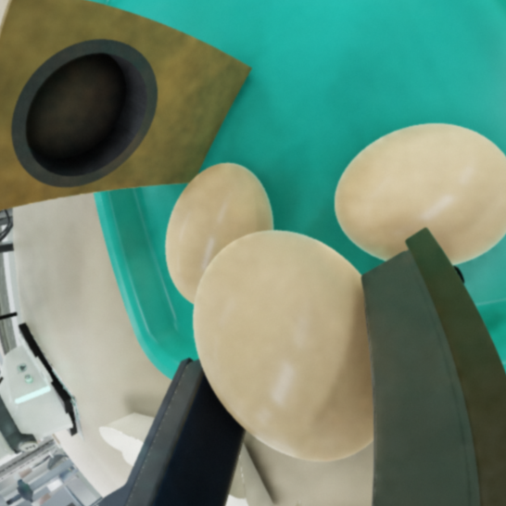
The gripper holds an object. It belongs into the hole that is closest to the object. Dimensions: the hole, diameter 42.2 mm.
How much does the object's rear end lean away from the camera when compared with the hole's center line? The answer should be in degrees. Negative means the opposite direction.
14

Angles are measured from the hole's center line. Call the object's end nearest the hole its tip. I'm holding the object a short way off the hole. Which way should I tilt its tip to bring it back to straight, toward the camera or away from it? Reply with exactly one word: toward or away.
away

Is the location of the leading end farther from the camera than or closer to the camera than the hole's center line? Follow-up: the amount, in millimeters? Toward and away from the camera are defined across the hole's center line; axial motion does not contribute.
8.9 mm farther

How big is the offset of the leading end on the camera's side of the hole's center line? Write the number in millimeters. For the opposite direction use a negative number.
-8.9

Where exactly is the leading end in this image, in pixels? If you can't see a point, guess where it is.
(232, 242)

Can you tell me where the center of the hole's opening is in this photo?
(90, 117)

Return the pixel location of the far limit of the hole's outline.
(126, 147)

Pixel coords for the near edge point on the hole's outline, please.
(44, 81)

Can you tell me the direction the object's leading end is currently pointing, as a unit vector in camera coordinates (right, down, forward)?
[-0.53, -0.84, -0.04]

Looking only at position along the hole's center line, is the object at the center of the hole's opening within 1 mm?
no

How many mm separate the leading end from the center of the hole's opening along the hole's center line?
60.8 mm

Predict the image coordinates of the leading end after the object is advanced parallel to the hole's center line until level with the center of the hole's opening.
(104, 133)

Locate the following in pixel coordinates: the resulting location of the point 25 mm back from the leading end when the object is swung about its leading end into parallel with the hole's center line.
(317, 321)

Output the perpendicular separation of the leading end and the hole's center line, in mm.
9.0
